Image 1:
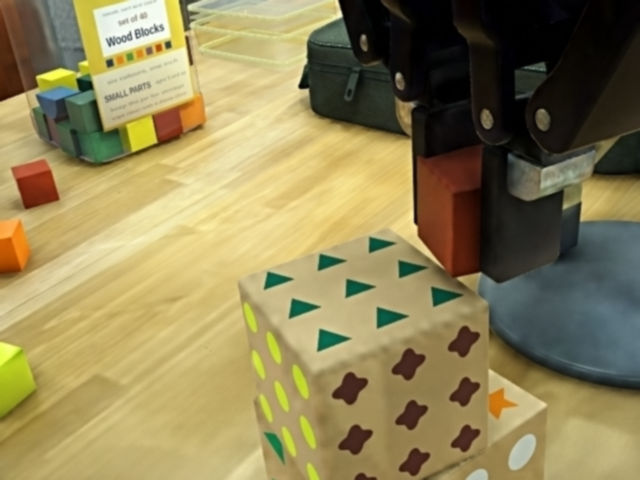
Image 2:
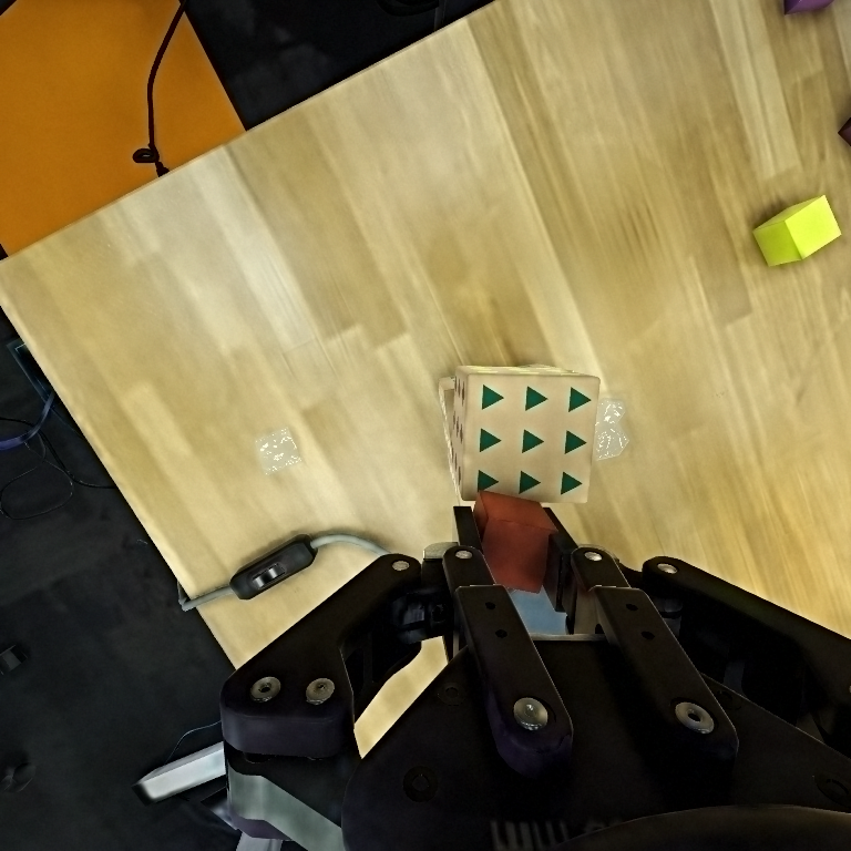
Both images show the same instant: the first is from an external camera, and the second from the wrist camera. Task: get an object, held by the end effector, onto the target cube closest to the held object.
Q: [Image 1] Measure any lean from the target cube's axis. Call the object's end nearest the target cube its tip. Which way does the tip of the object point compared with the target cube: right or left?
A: Left

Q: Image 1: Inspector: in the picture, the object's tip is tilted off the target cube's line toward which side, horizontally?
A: Left

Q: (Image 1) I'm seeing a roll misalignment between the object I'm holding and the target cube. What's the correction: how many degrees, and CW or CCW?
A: 11.0° CCW

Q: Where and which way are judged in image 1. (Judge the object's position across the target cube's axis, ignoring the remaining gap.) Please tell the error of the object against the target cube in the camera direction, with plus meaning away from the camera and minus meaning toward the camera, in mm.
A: +7.3 mm

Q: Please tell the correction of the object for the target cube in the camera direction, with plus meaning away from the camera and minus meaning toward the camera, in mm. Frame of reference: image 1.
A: -7.3 mm

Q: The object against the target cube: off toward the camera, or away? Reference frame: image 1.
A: away

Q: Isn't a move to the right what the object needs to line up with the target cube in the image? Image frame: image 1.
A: No

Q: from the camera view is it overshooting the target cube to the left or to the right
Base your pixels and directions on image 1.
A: to the right

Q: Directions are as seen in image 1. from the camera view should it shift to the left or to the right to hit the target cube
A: to the left

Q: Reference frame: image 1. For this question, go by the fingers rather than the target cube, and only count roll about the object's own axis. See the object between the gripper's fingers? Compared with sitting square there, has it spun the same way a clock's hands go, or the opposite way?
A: It has spun the same way as a clock's hands, by 11.8°.

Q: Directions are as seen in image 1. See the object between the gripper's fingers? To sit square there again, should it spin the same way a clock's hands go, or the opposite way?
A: It should spin the opposite way to a clock's hands, by 11.8°.
